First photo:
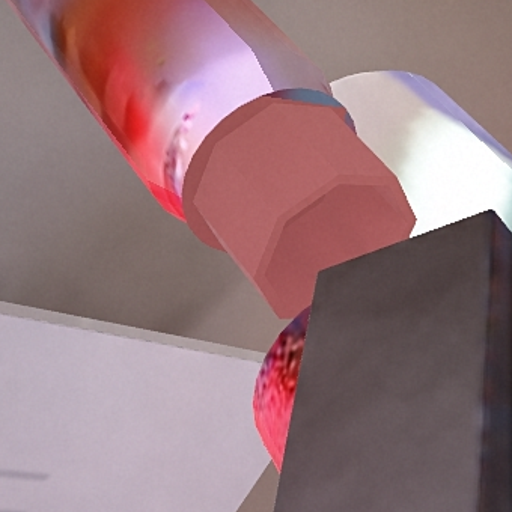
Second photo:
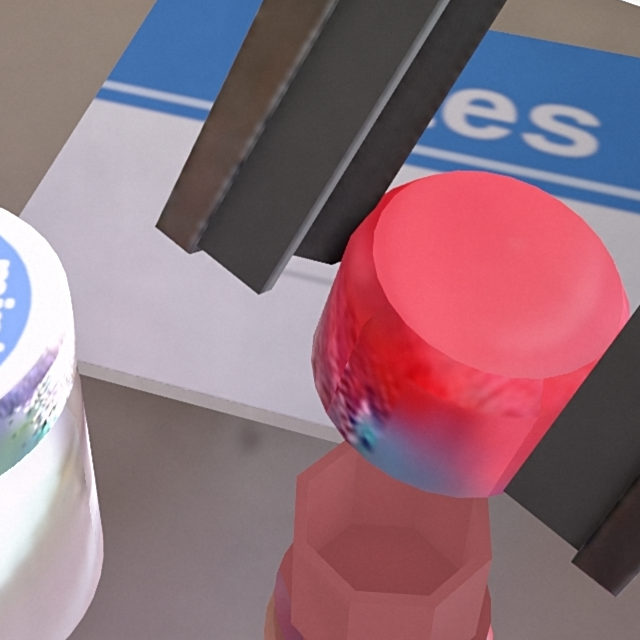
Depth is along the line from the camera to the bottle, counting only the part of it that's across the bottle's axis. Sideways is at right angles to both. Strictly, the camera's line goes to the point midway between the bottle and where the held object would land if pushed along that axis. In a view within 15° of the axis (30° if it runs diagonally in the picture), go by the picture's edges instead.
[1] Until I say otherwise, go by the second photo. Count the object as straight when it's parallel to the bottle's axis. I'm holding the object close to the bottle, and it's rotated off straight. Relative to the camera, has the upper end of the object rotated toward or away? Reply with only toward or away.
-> toward

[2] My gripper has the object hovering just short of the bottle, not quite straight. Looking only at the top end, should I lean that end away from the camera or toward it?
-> Away from the camera.

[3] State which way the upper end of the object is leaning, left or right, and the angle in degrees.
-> Right, 11 degrees

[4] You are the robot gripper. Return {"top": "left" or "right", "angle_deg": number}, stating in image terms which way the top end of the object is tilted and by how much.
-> {"top": "right", "angle_deg": 11}

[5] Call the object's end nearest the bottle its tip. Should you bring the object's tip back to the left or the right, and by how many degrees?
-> The right, 11°

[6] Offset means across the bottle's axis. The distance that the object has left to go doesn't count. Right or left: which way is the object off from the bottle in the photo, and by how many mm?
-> Right, 3 mm

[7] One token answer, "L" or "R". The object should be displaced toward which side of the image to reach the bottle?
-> L

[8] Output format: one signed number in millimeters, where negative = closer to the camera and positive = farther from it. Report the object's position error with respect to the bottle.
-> 6
